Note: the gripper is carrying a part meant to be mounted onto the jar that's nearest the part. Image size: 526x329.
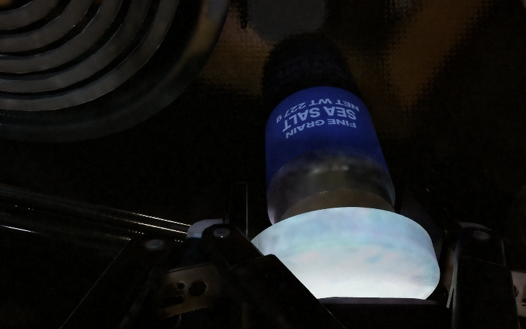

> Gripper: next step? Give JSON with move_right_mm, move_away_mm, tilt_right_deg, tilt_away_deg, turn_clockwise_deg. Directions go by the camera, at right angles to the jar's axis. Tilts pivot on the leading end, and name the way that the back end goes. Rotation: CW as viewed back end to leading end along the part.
{"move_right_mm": 2.8, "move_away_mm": 34.8, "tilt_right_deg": 2, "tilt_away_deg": -7, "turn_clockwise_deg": 0}
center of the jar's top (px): (335, 232)
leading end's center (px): (334, 261)
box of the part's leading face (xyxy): [241, 206, 431, 299]
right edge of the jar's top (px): (398, 222)
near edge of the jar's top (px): (328, 190)
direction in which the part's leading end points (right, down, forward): [-0.02, -0.75, 0.66]
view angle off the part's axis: 62.3°
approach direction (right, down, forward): [-0.03, -0.66, 0.75]
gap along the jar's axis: 39.3 mm
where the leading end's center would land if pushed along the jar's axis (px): (319, 183)
